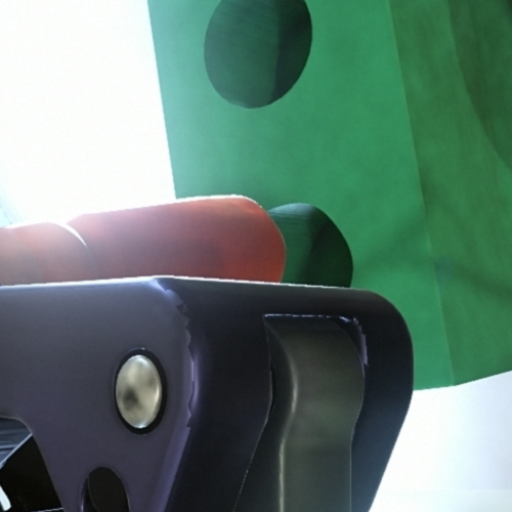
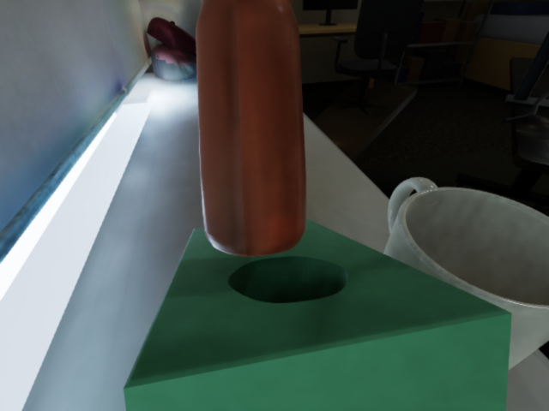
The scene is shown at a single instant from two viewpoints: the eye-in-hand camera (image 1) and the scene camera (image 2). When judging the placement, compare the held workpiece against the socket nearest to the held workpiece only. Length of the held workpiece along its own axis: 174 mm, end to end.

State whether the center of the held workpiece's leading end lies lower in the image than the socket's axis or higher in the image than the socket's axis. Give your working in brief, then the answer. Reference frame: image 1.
Leading end at (241, 255), socket at (292, 271)
Gap along the axis ≈ 10.7 mm
Pushed straight in, it lands at (263, 255)
Its miss has a component of 15.6 px up in the image
Scale that way ≈ 3.58 px/mm
Offset = 15.6 / 3.58 = 4.4 mm
=> higher
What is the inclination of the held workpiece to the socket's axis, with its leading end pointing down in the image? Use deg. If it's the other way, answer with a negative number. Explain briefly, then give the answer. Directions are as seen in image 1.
Leading end at (241, 255)
50 mm back along its center line: (118, 273)
If it were straight, that would be at (114, 252)
The difference has a component of 21.2 px down in the image
At about 4.39 px/mm, that's 21.2 / 4.39 = 4.8 mm
Its back end leans asin(4.8 / 50) = 6° that way, so its leading end points up in the image
=> -6
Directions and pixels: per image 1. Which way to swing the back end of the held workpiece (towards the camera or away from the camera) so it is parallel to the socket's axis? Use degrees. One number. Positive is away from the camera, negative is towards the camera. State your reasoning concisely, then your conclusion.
Leading end at (241, 255)
50 mm back along its center line: (118, 273)
If it were straight, that would be at (114, 252)
The difference has a component of 3.0 px towards the camera
At about 3.24 px/mm, that's 3.0 / 3.24 = 0.9 mm
Its back end leans asin(0.9 / 50) = 1° that way, so its leading end points away from the camera
=> +1
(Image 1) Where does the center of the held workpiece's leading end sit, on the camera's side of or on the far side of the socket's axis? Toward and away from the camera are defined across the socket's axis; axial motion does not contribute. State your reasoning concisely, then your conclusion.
Image 1: leading end at (241, 255), socket at (292, 271)
Image 2: leading end at (256, 240), socket at (287, 274)
Let g be the gap along the axis, d the offset away from image 1's camera, and s the offset downward in image 1
s ≈ -4.3 mm
In image 1 it looks 13.8 mm out along the axis: 0.53 g + 0.85 d + 0.01 s = 13.8
In image 2 it looks 11.4 mm out along the axis: 0.93 g - 0.02 d - 0.37 s = 11.4
Solving: g = 10.8 mm, d = 9.6 mm
=> far side
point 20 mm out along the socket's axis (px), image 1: (250, 271)
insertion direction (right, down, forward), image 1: [0.57, -0.01, 0.82]
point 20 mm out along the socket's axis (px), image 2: (285, 213)
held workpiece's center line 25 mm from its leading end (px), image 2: (253, 165)
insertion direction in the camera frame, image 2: [0.05, 0.99, 0.12]
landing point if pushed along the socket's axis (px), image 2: (258, 271)
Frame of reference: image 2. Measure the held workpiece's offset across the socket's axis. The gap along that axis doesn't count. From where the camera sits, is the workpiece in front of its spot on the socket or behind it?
behind
